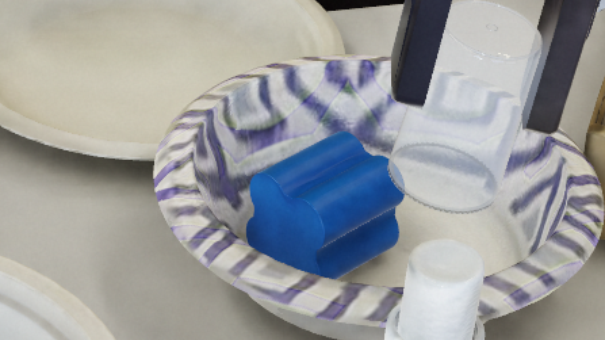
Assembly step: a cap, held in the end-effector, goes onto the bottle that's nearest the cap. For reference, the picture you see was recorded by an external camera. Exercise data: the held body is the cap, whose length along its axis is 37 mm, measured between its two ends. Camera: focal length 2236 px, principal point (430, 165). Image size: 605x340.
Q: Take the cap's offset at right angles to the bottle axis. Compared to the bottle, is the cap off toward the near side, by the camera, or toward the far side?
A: Toward the near side, 3.6 mm.
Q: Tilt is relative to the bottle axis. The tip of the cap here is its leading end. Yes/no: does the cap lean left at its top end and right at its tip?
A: no
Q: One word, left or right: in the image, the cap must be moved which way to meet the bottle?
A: right
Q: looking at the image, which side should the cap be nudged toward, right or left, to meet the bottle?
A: right
